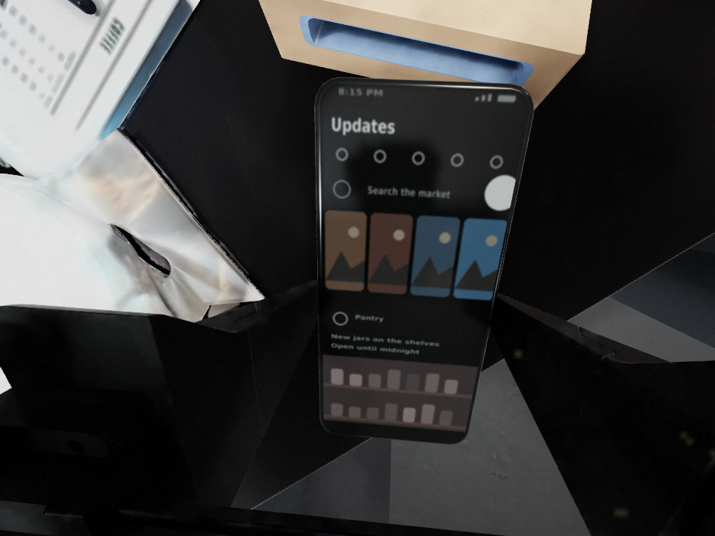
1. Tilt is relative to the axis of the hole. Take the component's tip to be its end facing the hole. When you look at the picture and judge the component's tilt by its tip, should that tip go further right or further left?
The tip should go further right.
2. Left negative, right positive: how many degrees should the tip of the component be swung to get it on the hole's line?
11°
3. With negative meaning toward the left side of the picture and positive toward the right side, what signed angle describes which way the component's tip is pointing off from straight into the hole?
-11°
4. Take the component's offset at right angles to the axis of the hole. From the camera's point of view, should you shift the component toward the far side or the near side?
The far side
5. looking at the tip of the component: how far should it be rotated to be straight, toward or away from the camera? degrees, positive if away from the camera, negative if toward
+24°
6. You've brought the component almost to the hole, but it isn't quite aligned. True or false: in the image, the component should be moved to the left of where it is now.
True
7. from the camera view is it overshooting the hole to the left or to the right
to the right
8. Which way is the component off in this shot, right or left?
It's off to the right.
